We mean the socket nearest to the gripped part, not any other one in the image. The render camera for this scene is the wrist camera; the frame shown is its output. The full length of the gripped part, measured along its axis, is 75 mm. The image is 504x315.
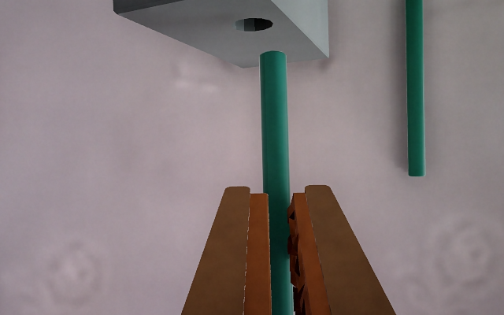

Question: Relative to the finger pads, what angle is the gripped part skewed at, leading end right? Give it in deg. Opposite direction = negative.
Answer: 0

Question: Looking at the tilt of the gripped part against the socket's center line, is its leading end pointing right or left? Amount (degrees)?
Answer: 0 deg

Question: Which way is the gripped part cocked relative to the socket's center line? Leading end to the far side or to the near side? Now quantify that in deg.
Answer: 4 deg to the far side

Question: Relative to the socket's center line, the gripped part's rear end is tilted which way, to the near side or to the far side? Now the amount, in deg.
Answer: 4 deg to the near side

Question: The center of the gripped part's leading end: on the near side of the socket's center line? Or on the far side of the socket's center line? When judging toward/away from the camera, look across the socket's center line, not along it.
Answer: near side

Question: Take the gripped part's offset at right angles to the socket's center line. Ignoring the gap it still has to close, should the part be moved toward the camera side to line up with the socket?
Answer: No

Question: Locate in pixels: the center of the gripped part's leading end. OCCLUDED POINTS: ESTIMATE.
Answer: [272, 54]

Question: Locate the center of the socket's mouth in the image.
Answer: [252, 25]

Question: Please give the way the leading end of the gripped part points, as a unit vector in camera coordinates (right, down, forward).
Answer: [-0.03, -1.00, 0.03]

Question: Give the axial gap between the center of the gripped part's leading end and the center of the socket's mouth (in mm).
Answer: 8

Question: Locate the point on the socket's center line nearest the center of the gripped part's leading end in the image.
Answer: [253, 64]

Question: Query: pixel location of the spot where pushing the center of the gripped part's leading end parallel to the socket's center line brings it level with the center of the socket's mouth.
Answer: [271, 10]
